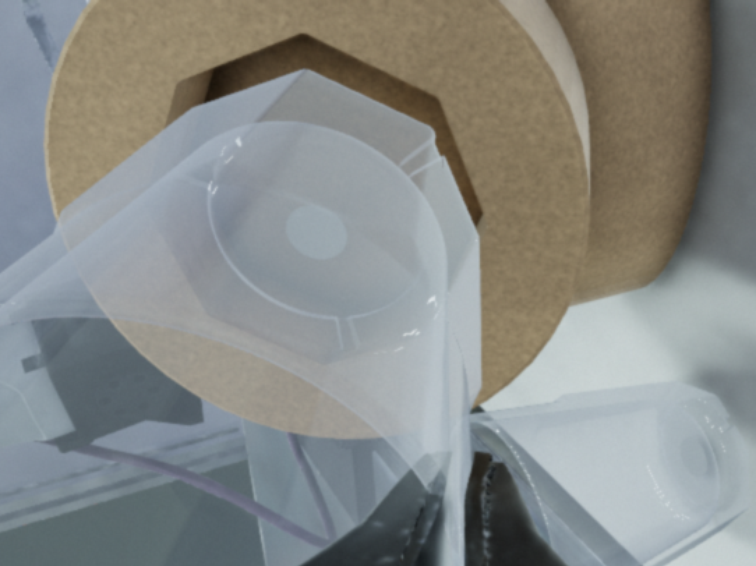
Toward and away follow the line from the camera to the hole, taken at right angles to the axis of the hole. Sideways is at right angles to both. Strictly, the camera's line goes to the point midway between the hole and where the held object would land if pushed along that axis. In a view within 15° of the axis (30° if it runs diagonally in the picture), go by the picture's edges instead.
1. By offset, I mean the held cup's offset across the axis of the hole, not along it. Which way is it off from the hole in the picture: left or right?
Right

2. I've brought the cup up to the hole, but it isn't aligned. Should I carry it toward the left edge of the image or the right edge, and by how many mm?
The left edge, 2.1 mm

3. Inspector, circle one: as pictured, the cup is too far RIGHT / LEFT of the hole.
Right

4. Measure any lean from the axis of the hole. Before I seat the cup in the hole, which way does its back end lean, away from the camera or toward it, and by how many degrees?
Away from the camera, by 7.8 degrees.

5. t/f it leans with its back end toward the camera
false

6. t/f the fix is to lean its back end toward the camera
true

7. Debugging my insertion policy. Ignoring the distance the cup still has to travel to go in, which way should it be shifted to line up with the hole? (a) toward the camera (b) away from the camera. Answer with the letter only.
b

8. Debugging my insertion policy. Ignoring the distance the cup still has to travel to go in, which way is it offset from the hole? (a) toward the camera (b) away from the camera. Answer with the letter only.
a

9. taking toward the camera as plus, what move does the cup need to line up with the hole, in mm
-3.3 mm
